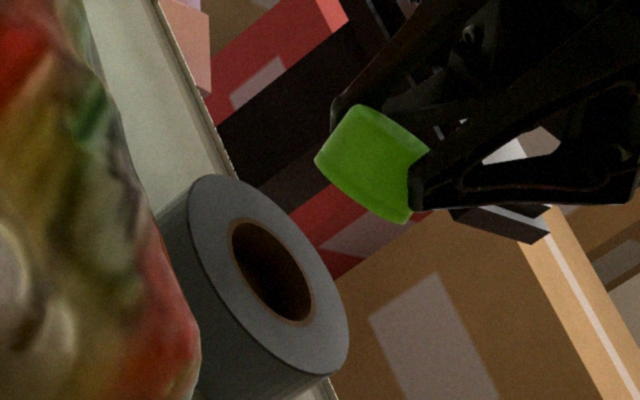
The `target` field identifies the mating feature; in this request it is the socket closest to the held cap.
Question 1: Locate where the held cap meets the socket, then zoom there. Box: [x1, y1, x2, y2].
[130, 30, 500, 400]
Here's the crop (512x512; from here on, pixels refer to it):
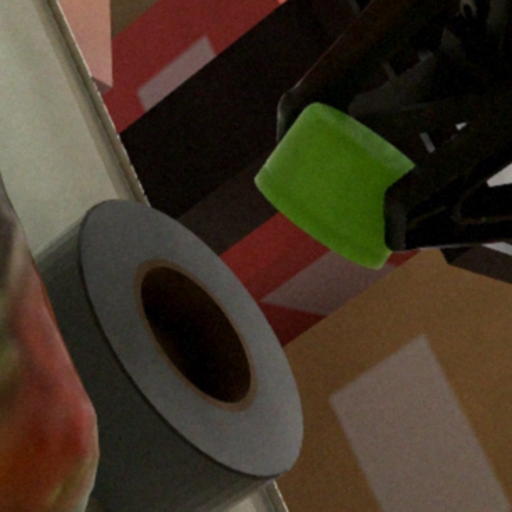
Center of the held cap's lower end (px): [317, 223]
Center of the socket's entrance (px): [196, 333]
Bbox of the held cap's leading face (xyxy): [253, 178, 380, 271]
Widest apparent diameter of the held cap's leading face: 154 px
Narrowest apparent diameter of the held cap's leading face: 31 px
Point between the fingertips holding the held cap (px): [335, 178]
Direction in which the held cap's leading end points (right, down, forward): [-0.56, 0.79, 0.22]
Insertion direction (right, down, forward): [-0.74, 0.55, 0.39]
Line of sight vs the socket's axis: 64°
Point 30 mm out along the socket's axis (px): [309, 252]
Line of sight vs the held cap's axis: 79°
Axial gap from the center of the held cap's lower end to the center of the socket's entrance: 36 mm
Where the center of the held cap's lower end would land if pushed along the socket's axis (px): [180, 322]
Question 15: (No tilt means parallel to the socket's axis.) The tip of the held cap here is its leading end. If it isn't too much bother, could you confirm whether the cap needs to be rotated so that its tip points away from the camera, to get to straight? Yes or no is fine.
Yes
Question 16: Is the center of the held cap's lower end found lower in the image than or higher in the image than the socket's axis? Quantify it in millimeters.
Higher, 4 mm
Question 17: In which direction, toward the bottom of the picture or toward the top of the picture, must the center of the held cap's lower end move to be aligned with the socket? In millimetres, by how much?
Down, 4 mm
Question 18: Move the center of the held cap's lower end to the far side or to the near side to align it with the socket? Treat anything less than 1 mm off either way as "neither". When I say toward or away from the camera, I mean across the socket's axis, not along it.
Far side
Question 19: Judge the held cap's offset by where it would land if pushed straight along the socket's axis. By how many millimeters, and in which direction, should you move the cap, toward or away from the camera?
3 mm away from the camera
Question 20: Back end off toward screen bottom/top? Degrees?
Toward screen top, 18°
